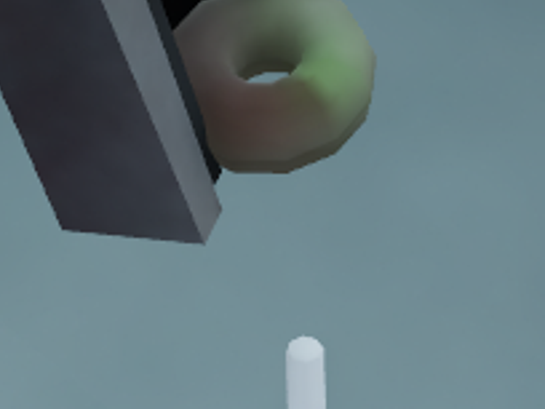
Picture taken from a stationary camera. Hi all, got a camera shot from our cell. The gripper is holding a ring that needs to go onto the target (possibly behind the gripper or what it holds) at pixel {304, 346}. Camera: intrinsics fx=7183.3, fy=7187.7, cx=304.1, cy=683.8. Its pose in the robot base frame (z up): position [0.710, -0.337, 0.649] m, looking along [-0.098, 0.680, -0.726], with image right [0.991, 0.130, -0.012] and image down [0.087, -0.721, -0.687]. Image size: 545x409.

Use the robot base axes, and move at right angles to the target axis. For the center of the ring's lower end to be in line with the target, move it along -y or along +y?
+y

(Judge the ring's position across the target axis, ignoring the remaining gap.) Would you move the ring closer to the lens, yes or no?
No

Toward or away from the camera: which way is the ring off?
Toward the camera

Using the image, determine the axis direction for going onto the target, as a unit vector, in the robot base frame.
[0.00, 0.00, -1.00]

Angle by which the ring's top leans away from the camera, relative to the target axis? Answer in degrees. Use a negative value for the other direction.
-4

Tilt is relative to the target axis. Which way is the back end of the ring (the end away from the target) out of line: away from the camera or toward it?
Toward it

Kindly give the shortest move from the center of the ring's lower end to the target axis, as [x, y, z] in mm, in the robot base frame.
[2.2, 1.2, 0.0]

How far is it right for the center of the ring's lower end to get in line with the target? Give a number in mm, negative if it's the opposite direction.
2

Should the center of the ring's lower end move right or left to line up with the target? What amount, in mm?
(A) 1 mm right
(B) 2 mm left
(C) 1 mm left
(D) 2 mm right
D

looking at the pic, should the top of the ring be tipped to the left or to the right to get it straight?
right

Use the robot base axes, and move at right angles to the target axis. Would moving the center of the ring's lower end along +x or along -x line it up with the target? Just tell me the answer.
+x
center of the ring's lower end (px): (272, 109)
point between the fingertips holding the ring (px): (195, 104)
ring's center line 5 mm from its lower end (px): (266, 67)
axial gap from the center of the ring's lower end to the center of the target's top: 28 mm
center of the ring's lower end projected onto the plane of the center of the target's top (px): (277, 354)
